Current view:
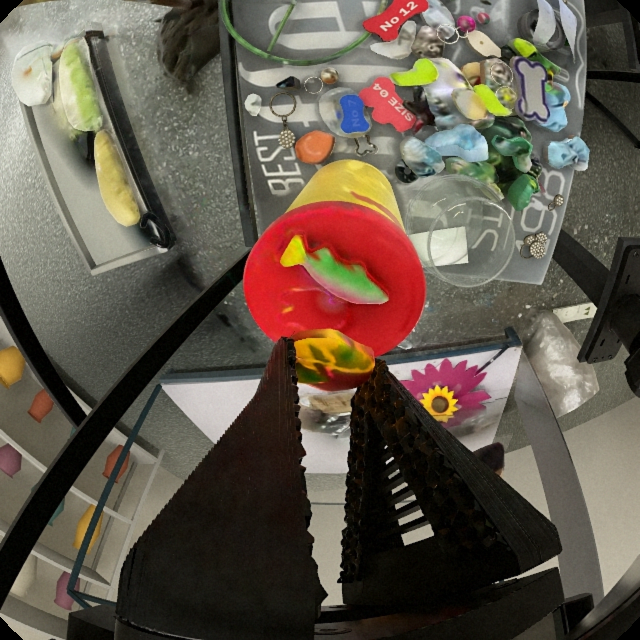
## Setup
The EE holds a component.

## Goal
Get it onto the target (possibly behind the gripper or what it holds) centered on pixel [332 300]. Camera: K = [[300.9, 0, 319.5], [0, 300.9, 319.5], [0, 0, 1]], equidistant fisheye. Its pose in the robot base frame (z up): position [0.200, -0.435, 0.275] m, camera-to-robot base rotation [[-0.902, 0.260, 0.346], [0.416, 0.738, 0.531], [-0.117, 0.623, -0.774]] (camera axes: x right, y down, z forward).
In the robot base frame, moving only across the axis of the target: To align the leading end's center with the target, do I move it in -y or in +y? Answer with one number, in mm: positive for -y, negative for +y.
-6

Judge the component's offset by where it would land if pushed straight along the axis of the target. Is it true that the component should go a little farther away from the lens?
Yes

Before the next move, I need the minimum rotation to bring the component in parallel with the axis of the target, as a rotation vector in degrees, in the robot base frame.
[2, 4, 0]

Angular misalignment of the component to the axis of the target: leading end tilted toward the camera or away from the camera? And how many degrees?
0°

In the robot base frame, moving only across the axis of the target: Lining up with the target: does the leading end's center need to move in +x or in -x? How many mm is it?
+x, 5 mm

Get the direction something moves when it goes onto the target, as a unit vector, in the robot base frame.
[0.00, 0.00, -1.00]

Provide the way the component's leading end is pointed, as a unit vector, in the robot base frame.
[0.06, -0.03, -1.00]

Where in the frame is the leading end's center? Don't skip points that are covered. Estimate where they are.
(326, 357)

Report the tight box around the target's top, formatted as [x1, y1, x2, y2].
[243, 211, 425, 364]

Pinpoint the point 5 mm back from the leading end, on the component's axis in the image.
(326, 368)

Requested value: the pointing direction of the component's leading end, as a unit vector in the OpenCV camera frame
[0.05, -0.63, 0.78]

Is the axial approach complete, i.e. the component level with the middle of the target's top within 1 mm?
No

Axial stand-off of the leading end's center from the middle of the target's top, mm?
44 mm

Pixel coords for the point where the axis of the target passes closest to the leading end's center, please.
(321, 372)

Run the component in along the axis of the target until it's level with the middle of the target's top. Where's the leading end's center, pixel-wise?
(336, 287)

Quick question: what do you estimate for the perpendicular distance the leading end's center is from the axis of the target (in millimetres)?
8 mm
